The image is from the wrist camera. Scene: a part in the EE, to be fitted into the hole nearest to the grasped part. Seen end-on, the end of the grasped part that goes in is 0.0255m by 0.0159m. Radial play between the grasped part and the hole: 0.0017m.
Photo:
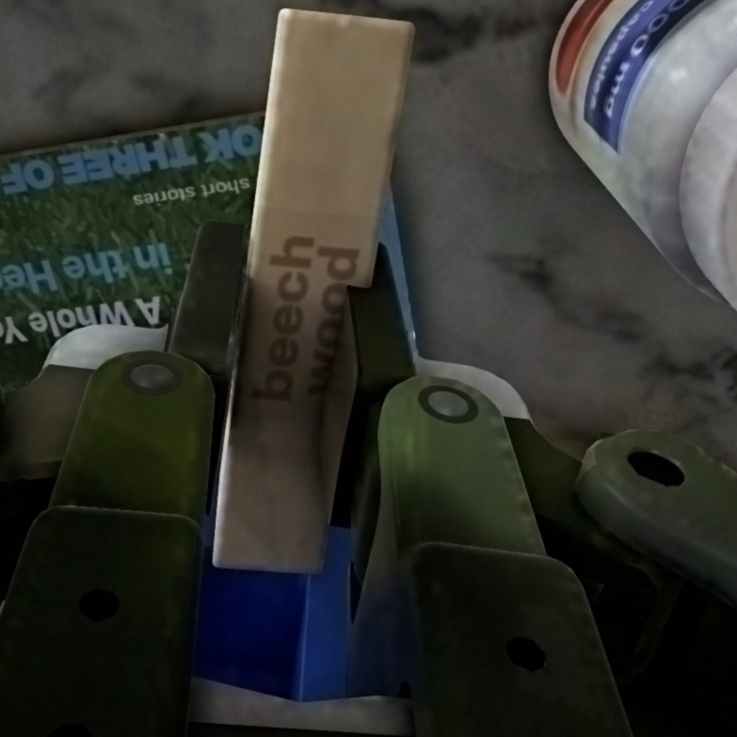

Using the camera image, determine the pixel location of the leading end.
[266, 522]
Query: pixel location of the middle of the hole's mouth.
[243, 617]
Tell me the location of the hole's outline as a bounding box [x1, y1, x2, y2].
[160, 543, 311, 709]
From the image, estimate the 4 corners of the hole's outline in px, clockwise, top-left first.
[196, 543], [311, 560], [301, 709], [160, 687]
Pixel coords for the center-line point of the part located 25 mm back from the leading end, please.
[283, 369]
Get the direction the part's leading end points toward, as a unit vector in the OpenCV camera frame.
[-0.10, 0.96, 0.27]
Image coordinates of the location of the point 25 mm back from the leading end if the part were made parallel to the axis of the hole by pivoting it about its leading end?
[286, 379]
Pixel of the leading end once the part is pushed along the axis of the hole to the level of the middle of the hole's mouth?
[257, 590]
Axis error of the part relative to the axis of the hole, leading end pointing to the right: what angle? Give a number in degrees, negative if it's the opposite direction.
1
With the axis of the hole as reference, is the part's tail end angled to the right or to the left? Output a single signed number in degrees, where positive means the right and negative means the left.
-1
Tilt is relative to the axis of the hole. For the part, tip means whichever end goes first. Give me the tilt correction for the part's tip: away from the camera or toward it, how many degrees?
Away from the camera, 7°
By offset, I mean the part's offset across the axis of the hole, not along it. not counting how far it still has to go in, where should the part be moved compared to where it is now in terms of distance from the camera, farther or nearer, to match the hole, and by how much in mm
nearer, 5.9 mm
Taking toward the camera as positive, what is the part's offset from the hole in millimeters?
-5.9 mm
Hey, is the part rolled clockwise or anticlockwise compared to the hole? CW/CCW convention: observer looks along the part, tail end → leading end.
anticlockwise
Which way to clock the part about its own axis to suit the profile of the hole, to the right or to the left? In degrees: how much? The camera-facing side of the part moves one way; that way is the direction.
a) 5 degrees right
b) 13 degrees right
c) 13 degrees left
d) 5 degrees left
d
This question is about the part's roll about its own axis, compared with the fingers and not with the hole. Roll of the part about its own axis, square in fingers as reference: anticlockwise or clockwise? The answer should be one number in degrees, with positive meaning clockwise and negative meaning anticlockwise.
-1
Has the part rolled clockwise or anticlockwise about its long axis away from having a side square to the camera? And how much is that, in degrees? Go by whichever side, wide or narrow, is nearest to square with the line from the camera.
4 degrees anticlockwise
